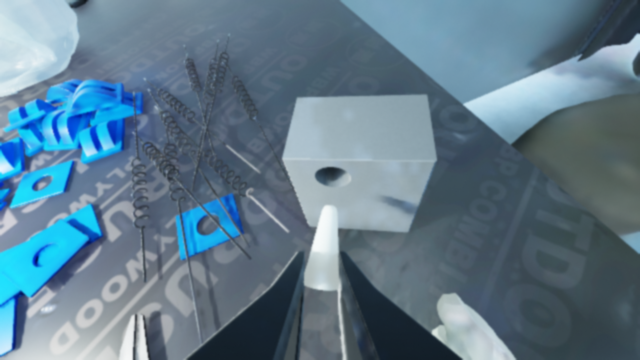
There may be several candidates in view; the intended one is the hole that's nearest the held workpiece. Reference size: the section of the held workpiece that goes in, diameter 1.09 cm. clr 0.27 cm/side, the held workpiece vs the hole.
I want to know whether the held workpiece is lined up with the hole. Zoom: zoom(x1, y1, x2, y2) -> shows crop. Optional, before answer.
zoom(240, 140, 450, 350)
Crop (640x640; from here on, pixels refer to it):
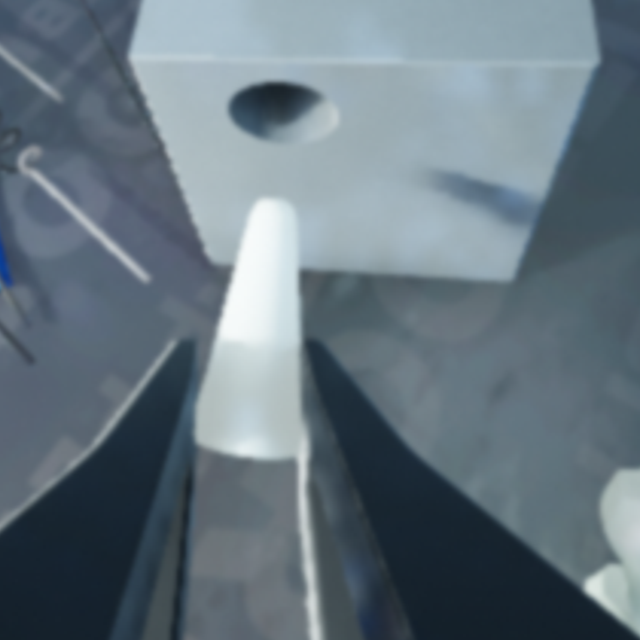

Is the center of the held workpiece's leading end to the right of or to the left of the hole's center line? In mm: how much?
right, 0.3 mm

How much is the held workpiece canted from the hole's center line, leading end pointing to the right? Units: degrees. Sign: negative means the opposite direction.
1

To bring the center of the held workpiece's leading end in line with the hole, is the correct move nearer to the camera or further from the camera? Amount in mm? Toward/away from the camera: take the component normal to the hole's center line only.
nearer, 2.5 mm

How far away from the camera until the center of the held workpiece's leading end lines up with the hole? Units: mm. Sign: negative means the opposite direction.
-2.5

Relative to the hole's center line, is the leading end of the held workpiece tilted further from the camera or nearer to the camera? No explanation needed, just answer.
nearer

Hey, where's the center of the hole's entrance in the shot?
[283, 114]

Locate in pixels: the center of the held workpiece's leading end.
[275, 199]

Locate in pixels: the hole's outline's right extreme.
[338, 120]

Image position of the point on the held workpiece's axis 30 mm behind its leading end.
[249, 418]

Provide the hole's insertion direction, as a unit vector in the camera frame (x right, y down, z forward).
[0.12, -0.84, 0.54]

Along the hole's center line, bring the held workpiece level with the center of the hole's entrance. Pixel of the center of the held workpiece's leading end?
[283, 124]
